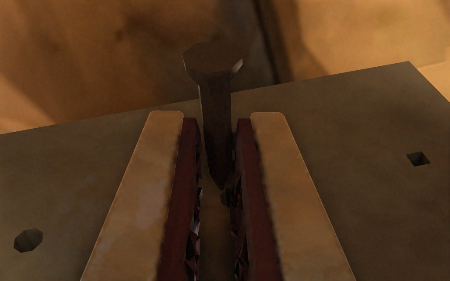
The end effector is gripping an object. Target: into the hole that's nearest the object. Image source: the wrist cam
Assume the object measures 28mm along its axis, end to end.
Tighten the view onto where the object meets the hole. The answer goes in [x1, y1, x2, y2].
[100, 10, 320, 230]
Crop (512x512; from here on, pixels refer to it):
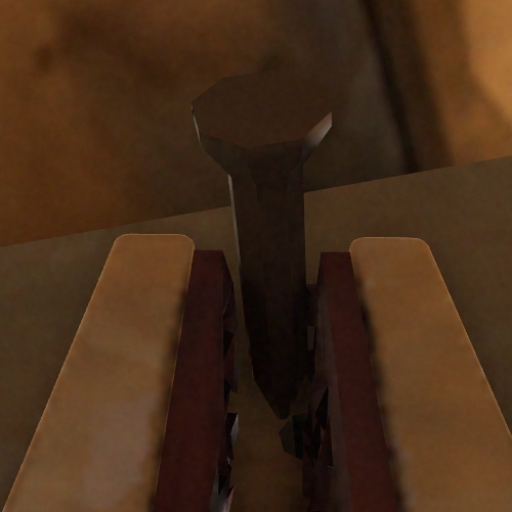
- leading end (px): (282, 415)
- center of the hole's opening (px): (311, 435)
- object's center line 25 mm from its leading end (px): (263, 144)
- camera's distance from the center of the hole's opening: 8.3 cm
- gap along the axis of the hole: 4 mm
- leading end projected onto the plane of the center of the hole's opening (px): (285, 444)
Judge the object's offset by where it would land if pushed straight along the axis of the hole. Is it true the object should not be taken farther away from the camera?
No
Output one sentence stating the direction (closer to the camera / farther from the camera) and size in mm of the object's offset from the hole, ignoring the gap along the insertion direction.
The object is 1 mm closer to the camera.
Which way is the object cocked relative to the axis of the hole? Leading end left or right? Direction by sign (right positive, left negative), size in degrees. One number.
-1.0
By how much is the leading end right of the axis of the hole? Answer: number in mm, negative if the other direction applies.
-2
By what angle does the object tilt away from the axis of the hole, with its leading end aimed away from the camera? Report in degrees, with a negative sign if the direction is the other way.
0.5
